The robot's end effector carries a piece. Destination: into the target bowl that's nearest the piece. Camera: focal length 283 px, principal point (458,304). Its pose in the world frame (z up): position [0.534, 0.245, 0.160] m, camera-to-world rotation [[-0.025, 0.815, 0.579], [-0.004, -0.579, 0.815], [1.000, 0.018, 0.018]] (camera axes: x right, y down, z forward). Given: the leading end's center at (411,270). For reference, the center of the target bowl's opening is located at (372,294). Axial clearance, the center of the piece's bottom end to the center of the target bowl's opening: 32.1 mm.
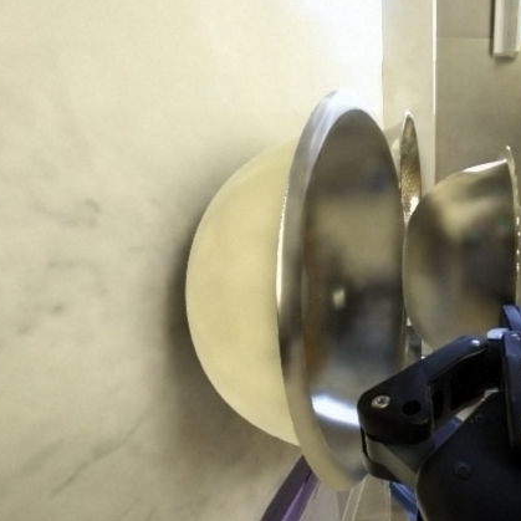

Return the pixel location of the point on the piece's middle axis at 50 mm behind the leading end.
(466,271)

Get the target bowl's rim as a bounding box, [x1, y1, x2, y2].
[288, 125, 399, 457]

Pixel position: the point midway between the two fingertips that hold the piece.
(512,321)

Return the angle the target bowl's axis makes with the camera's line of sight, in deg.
74°

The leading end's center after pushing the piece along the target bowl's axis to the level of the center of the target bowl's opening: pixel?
(375,269)

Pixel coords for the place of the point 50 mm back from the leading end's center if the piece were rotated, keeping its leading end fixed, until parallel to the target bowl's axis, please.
(466,271)

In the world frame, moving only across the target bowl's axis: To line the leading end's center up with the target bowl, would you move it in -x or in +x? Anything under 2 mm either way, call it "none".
+x

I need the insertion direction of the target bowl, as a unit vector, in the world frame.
[0.00, 0.00, -1.00]

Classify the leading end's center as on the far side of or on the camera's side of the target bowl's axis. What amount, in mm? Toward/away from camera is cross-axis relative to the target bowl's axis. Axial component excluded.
Can't tell exactly from this view: somewhere between 1.0 mm to the far side and 16.0 mm to the far side. I'd look again from closer, or from another side.

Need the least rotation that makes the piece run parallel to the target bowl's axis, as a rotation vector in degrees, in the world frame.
[-1, 0, 0]

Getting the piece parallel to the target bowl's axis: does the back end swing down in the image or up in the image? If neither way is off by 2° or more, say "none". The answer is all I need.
none

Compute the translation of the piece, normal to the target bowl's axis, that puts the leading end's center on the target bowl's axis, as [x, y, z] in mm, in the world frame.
[13.6, -20.0, 0.0]

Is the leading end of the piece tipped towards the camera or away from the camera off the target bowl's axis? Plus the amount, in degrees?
away, 1°

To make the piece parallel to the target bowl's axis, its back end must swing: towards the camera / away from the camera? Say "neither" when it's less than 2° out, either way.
neither
